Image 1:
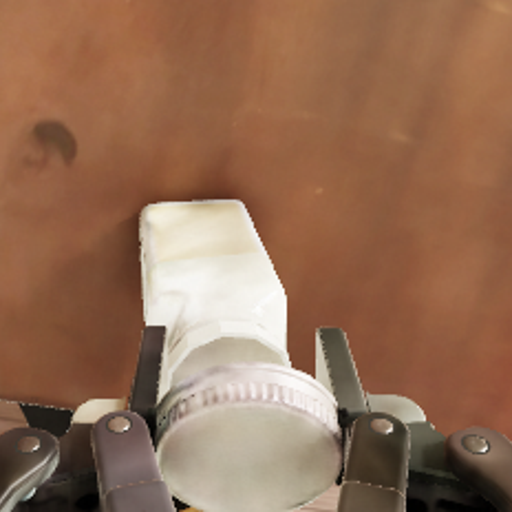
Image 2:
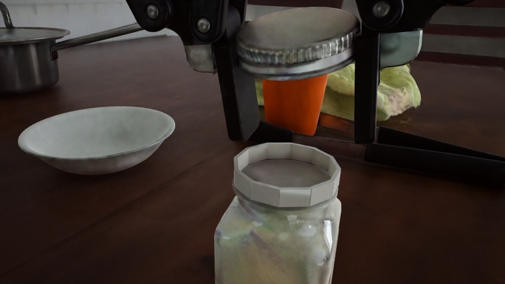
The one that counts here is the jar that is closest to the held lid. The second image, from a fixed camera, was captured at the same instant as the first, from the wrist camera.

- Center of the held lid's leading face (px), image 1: (246, 426)
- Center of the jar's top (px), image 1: (230, 391)
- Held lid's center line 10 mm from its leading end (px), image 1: (248, 463)
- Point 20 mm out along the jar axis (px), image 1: (241, 435)
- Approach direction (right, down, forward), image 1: [-0.09, -0.33, 0.94]
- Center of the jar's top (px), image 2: (286, 162)
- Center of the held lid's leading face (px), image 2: (297, 53)
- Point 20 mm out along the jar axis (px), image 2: (289, 109)
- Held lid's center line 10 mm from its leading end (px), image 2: (295, 25)
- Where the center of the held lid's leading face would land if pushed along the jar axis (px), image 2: (291, 146)
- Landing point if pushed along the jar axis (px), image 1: (224, 345)

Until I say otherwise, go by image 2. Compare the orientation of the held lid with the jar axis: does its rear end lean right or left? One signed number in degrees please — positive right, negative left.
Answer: -8

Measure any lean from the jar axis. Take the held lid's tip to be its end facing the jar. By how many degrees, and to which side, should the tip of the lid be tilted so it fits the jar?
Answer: 8° to the left

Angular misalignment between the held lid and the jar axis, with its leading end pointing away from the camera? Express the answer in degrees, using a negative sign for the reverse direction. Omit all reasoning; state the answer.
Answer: 14

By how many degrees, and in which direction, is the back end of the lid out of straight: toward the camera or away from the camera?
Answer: 14°, toward the camera

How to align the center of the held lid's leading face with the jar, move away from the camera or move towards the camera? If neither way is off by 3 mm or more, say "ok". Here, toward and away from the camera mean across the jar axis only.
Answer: Towards

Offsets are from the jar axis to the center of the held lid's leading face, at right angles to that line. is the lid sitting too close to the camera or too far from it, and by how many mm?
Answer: too far from the camera, 14.9 mm
